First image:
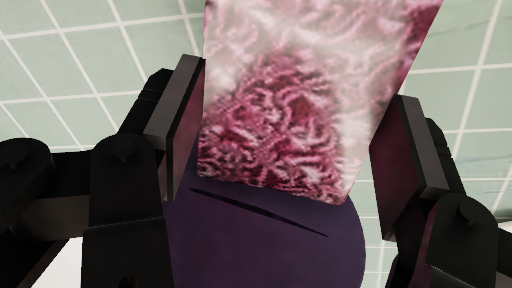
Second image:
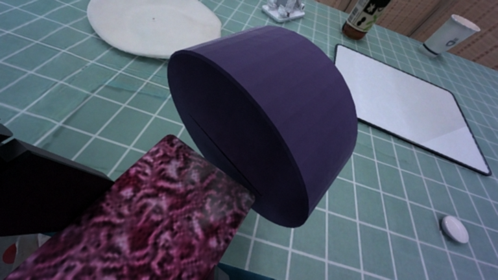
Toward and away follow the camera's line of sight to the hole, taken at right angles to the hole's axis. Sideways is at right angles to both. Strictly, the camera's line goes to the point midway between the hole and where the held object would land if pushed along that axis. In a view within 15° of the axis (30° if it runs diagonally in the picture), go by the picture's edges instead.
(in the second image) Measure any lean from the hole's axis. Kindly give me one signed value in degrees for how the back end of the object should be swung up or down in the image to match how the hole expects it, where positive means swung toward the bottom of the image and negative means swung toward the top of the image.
-13°

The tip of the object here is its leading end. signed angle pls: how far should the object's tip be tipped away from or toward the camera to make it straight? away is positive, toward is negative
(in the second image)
-2°

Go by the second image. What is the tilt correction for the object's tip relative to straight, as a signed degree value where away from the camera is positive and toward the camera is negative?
-2°

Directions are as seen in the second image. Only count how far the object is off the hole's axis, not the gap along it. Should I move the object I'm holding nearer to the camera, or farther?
I should move it nearer.

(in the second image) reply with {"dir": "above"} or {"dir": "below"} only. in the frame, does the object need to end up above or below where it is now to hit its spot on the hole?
{"dir": "above"}
